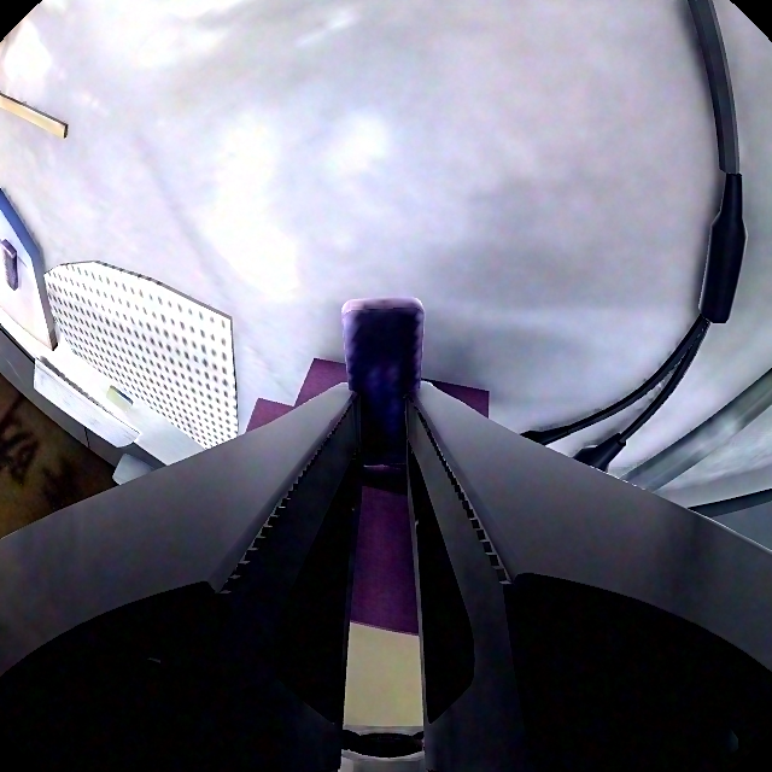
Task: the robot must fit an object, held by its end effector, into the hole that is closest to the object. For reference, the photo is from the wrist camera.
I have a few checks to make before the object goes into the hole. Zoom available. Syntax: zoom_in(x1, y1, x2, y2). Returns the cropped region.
zoom_in(240, 240, 600, 600)
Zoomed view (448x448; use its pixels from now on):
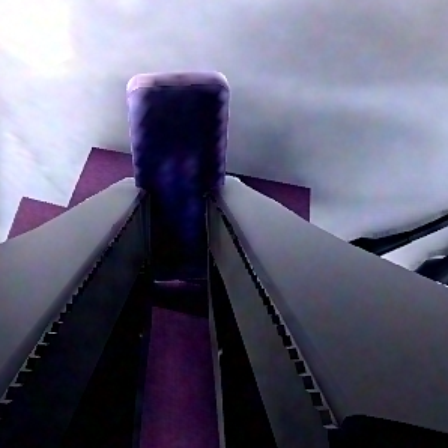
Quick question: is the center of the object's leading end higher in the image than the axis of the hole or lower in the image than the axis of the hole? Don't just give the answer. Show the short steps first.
Leading end at [181, 272], hole at [181, 296]
Gap along the axis ≈ 3.8 mm
Pushed straight in, it lands at [181, 277]
Its miss has a component of 19.2 px toward the top of the picture
Scale that way ≈ 5.22 px/mm
Offset = 19.2 / 5.22 = 3.7 mm
So: Higher
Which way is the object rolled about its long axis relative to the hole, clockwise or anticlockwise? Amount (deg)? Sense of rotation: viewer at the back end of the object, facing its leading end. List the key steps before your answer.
Across its leading end, its midline runs from [146, 274] to [216, 270]
Matched to the hole, that would run from [147, 266] to [215, 278]
So it's rolled about 17° anticlockwise
So: Anticlockwise, 17°
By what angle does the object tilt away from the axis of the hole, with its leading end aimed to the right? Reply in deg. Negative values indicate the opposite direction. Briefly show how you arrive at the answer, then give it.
Leading end at [181, 272]
30 mm back along its center line: [178, 135]
If it were straight, that would be at [183, 214]
The difference has a component of 4.3 px to the left
At about 8.1 px/mm, that's 4.3 / 8.1 = 0.5 mm
Its back end leans asin(0.5 / 30) = 1° that way, so its leading end points to the right
So: 1
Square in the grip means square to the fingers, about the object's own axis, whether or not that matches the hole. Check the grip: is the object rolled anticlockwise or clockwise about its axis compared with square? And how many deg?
Anticlockwise, 4°
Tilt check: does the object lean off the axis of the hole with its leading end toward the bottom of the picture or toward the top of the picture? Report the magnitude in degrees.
Down, 24°
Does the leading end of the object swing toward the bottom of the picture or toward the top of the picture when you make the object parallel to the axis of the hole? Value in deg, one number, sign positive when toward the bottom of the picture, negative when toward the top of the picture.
-24
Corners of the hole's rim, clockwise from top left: [147, 273], [222, 289], [216, 320], [139, 302]
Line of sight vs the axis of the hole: 10°
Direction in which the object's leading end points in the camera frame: [0.01, 0.75, 0.67]
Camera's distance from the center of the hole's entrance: 8.3 cm
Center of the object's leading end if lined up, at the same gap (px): [181, 292]
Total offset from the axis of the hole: 3.7 mm
